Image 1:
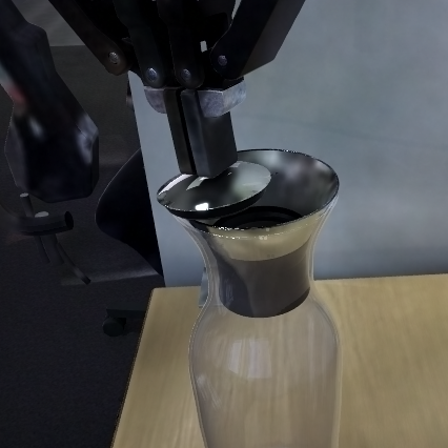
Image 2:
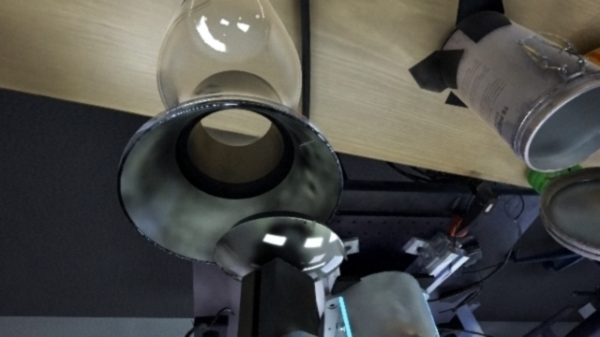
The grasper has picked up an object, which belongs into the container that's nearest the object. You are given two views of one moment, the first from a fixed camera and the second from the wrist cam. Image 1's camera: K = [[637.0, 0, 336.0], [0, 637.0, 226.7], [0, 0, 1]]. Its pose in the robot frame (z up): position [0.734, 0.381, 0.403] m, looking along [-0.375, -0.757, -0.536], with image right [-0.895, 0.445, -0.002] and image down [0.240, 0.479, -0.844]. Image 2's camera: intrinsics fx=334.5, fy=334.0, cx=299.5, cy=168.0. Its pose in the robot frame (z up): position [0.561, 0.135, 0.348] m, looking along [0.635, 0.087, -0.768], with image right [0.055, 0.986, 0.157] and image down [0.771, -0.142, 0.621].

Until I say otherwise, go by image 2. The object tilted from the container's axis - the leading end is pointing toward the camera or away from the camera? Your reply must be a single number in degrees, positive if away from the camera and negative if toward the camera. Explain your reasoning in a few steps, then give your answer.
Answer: If it were straight, the object would be seen about 51° from end-on
It's seen about 56° from end-on
Its back end leans 56 - 51 = 5° away from the camera, so its leading end points toward the camera
So: -5

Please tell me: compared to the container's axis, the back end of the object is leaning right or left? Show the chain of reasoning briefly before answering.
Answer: Leading end at [280, 242]
10 mm back along its center line: [280, 263]
If it were straight, that would be at [283, 262]
The difference has a component of 3.0 px left
At about 2.58 px/mm, that's 3.0 / 2.58 = 1.2 mm
Its back end leans asin(1.2 / 10) = 7° that way, so its leading end points right
So: Left

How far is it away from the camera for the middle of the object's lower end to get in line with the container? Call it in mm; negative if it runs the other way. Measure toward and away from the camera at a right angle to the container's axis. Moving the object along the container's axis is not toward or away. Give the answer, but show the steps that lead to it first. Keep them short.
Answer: Image 2: leading end at [280, 242], container at [235, 199]
Image 1: leading end at [217, 199], container at [254, 185]
Let g be the gap along the axis, d the offset away from image 2's camera, and s the offset to the right in image 2
s ≈ 15.8 mm
In image 2 it looks 18.0 mm out along the axis: 0.69 g + 0.72 d - 0.06 s = 18.0
In image 1 it looks -5.0 mm out along the axis: 0.88 g - 0.11 d - 0.46 s = -5.0
Solving: g = 5.2 mm, d = 21.3 mm
So: -21.3
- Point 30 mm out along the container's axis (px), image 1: [249, 127]
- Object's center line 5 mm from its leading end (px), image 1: [215, 188]
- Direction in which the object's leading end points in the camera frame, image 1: [0.12, 0.88, 0.46]
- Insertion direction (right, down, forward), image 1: [0.00, 0.84, 0.54]
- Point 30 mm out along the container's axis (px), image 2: [236, 266]
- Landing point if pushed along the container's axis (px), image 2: [278, 232]
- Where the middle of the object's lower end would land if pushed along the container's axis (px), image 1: [218, 209]

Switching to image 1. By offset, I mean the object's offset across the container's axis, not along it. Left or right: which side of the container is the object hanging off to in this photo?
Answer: left

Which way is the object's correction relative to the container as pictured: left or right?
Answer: Right
